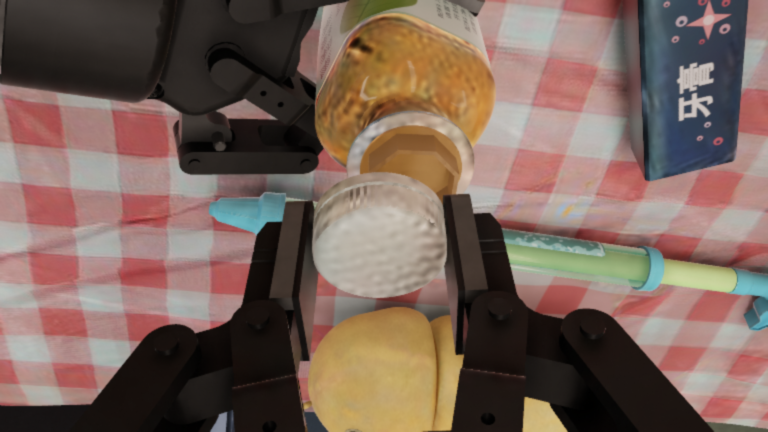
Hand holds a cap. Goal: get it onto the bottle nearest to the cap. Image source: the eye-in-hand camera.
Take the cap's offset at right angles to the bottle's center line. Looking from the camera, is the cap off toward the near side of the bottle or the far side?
Near side
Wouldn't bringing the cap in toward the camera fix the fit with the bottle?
No
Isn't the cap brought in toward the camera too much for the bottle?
Yes
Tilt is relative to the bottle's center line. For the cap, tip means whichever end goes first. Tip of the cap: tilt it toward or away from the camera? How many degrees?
Away, 7°
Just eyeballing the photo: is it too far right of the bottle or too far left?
It's too far left.
